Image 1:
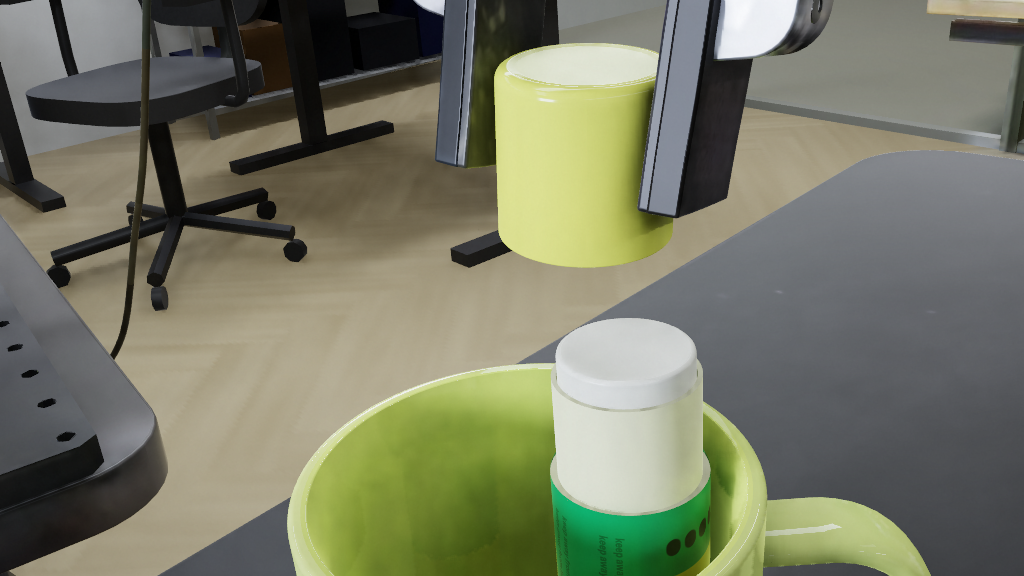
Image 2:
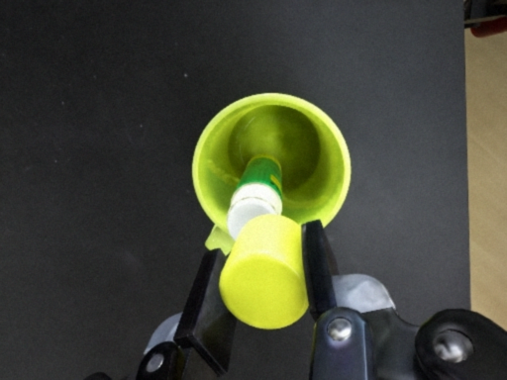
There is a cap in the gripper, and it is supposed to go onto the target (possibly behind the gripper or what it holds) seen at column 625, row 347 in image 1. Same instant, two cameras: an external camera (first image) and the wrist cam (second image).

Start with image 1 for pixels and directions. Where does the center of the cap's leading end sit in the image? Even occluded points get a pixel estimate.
(585, 228)
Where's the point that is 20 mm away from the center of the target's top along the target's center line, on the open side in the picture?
(622, 242)
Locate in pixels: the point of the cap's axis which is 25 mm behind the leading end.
(586, 91)
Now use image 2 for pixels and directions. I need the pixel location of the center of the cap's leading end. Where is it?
(272, 247)
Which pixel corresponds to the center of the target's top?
(251, 226)
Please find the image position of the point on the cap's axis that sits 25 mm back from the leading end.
(265, 285)
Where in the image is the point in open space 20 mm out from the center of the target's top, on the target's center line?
(247, 246)
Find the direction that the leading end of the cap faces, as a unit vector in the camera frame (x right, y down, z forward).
[0.17, -0.31, 0.93]
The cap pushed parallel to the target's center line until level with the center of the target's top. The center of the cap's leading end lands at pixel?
(273, 227)
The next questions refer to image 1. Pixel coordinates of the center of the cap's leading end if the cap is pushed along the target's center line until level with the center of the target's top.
(589, 326)
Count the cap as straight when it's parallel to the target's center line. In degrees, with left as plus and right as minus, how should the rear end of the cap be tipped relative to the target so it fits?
+3°
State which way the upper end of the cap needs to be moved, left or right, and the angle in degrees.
Left, 3 degrees
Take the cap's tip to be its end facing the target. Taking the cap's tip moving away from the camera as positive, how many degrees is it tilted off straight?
4°
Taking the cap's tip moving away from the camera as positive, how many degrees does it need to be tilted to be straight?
-4°
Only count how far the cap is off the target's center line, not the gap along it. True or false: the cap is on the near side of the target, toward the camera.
False
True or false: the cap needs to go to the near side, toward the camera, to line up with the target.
True
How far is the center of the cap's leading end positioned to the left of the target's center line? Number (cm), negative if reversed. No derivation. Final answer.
0.63
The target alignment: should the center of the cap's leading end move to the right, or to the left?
Right
